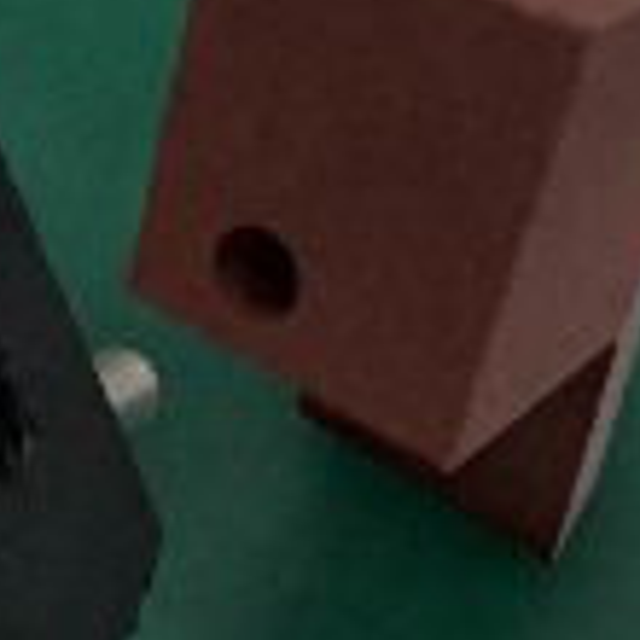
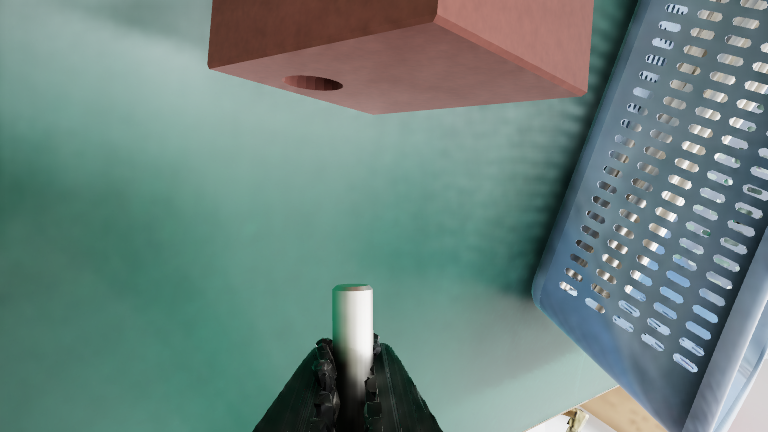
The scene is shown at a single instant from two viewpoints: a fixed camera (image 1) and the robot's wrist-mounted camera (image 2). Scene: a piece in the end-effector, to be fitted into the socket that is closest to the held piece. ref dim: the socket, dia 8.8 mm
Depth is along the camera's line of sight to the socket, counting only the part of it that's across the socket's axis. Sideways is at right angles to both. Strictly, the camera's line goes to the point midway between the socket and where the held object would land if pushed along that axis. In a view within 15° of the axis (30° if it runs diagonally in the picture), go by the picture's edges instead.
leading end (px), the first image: [127, 385]
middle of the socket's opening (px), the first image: [254, 274]
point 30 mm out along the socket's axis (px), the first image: [31, 396]
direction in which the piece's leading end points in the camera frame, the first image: [0.49, -0.24, 0.84]
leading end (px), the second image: [352, 285]
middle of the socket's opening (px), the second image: [312, 83]
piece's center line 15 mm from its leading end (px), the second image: [353, 387]
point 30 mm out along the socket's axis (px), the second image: [296, 290]
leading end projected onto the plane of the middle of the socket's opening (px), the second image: [367, 91]
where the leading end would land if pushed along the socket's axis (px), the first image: [335, 266]
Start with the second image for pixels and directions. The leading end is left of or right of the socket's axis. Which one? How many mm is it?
8 mm right
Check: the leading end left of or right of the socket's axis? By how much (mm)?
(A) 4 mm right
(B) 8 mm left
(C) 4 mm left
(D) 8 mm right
D
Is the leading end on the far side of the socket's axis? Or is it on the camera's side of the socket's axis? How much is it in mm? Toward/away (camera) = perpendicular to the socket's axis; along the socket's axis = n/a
2 mm to the far side
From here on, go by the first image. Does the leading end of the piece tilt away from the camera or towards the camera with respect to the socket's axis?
away
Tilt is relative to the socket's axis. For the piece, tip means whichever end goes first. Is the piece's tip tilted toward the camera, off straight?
No.
